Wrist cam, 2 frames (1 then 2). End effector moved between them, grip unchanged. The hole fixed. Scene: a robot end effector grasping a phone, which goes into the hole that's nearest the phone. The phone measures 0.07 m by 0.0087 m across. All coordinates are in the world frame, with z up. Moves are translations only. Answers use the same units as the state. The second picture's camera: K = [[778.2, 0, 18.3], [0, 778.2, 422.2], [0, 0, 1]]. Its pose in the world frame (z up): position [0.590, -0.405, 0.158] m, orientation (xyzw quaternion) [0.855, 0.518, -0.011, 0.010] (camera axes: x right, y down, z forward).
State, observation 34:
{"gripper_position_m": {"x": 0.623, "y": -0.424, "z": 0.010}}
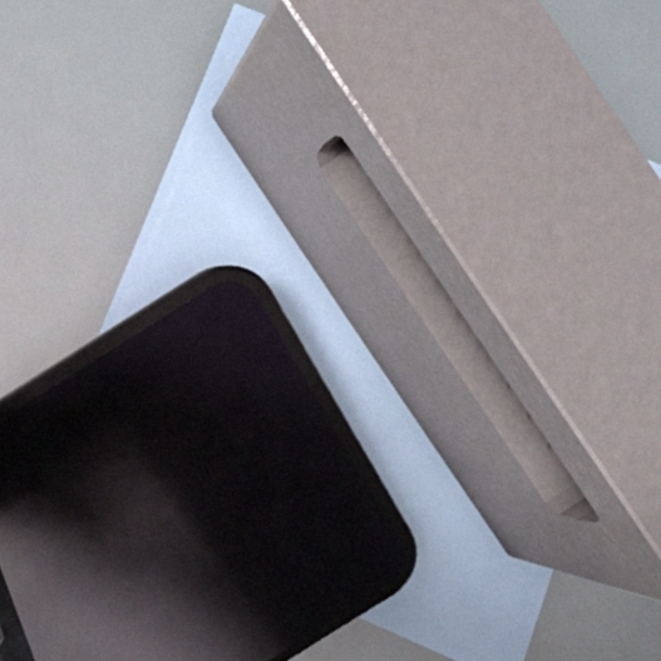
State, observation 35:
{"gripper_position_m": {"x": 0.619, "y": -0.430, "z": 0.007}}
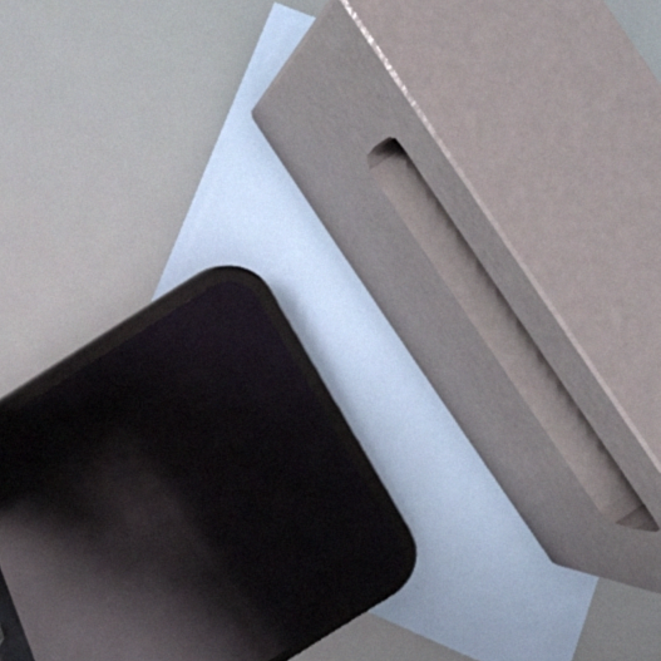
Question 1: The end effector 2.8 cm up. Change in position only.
{"x": 0.000, "y": 0.000, "z": 0.028}
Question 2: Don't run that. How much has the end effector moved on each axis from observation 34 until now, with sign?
{"x": -0.004, "y": -0.006, "z": -0.003}
